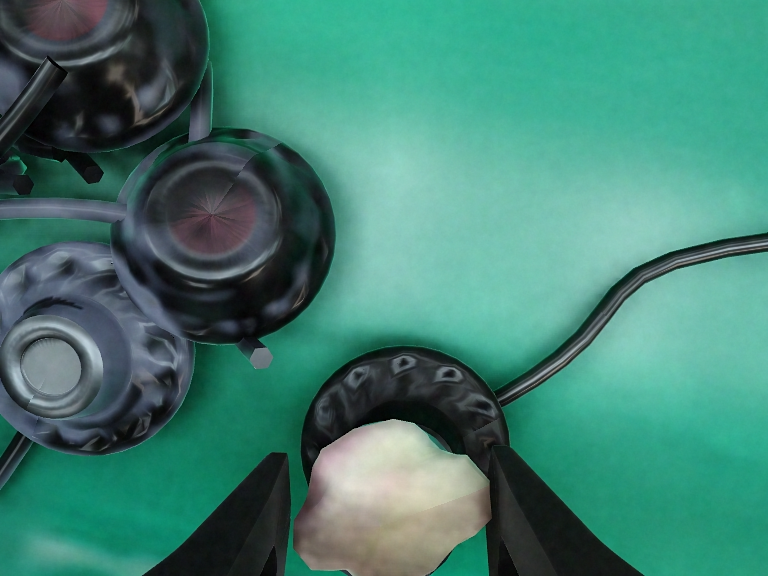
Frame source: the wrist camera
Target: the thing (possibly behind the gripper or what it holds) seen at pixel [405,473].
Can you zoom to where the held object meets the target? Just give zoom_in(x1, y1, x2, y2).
zoom_in(280, 306, 550, 576)
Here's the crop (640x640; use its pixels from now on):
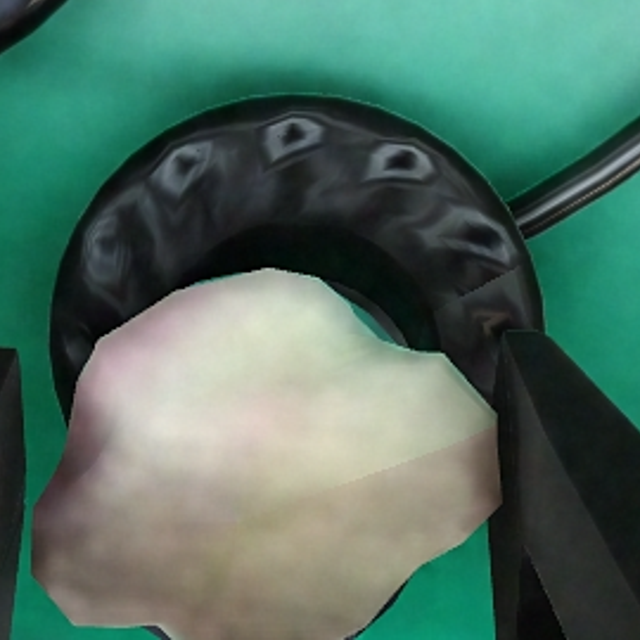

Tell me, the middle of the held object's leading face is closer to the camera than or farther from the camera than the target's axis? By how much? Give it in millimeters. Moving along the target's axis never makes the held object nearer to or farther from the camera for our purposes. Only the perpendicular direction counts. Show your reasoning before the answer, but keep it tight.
Leading end at [256, 445], target at [298, 396]
Gap along the axis ≈ 4.4 mm
Pushed straight on, it lands at [257, 421]
Its miss has a component of 25.4 px farther from the camera
Scale that way ≈ 12.93 px/mm
Offset = 25.4 / 12.93 = 2.0 mm
=> farther, 2.0 mm

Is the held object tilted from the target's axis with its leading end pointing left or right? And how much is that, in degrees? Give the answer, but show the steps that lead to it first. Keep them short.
Leading end at [256, 445]
10 mm back along its center line: [254, 493]
If it were straight, that would be at [254, 508]
The difference has a component of 0.4 px left
At about 15.22 px/mm, that's 0.4 / 15.22 = 0.0 mm
Its rear end leans asin(0.0 / 10) = 0° that way
=> 0°

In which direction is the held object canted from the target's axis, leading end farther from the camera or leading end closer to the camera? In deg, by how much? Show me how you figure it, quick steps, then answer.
Leading end at [256, 445]
10 mm back along its center line: [254, 493]
If it were straight, that would be at [254, 508]
The difference has a component of 14.8 px closer to the camera
At about 14.54 px/mm, that's 14.8 / 14.54 = 1.0 mm
Its rear end leans asin(1.0 / 10) = 6° that way, so its leading end points farther from the camera
=> farther, 6°

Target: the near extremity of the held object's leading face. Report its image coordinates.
[256, 272]

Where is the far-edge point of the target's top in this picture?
[297, 516]

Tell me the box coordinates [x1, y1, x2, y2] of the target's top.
[174, 275, 421, 515]

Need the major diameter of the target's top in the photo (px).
251 px

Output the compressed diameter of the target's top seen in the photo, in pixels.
238 px

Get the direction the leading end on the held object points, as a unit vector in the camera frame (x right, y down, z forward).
[0.02, -0.01, 1.00]
